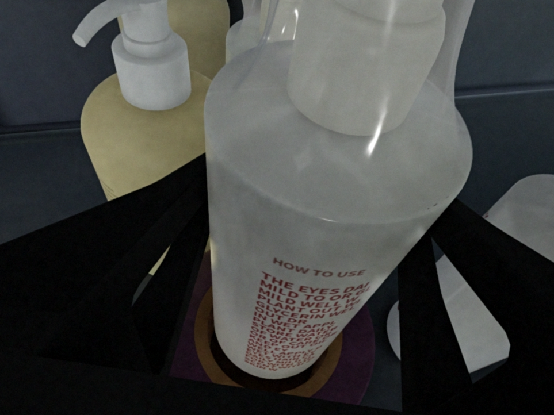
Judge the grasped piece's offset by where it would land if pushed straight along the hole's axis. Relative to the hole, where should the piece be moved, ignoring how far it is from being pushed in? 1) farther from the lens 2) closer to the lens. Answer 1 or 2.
2
